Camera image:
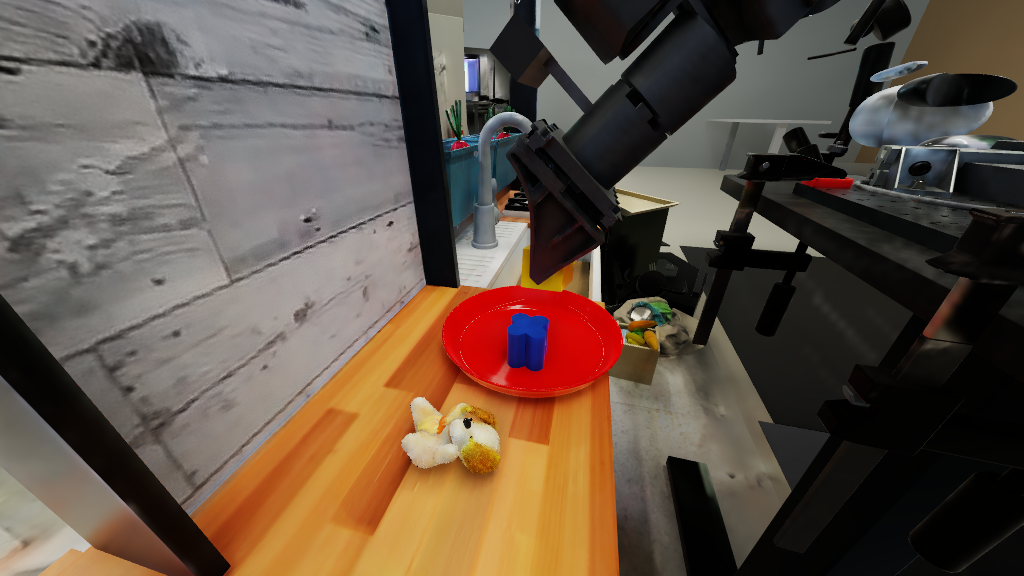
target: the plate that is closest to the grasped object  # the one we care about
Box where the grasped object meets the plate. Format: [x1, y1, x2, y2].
[350, 140, 700, 490]
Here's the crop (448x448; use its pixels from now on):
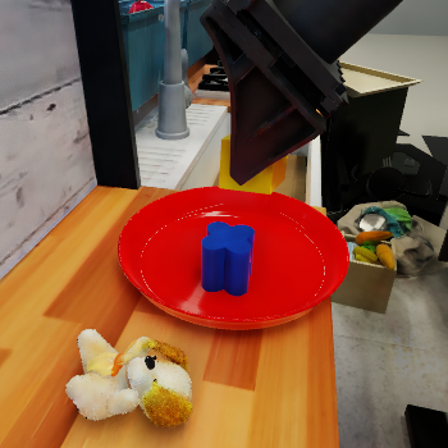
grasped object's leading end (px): (252, 184)
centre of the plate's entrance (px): (232, 237)
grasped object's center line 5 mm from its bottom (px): (253, 178)
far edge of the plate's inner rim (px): (236, 186)
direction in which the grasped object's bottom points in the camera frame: [-0.02, 0.88, 0.48]
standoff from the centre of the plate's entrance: 4.43 cm
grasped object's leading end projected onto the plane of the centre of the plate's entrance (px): (249, 231)
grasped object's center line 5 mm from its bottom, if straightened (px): (252, 178)
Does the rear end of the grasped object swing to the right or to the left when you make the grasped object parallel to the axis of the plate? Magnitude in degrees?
left, 1°
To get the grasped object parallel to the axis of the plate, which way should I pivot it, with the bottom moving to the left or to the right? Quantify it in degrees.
right, 1°
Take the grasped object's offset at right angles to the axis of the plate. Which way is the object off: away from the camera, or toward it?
away
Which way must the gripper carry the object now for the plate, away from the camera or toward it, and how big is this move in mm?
Toward the camera, 9.4 mm.
